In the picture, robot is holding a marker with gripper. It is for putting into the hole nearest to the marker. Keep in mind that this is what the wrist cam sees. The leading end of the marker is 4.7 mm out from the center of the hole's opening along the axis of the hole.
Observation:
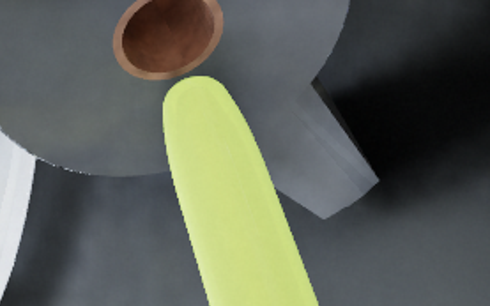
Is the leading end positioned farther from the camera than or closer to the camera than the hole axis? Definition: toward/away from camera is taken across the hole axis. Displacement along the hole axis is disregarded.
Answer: Farther

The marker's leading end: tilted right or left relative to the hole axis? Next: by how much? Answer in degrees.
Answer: 4.8 degrees right

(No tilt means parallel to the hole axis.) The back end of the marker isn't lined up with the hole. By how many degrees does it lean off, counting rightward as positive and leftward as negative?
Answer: -4.8°
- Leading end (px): [193, 97]
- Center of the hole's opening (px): [168, 34]
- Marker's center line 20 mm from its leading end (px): [229, 204]
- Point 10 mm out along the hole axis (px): [191, 82]
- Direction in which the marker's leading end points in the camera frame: [-0.23, -0.79, 0.57]
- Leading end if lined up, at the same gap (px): [179, 56]
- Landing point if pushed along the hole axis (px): [182, 75]
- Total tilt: 4.8 degrees
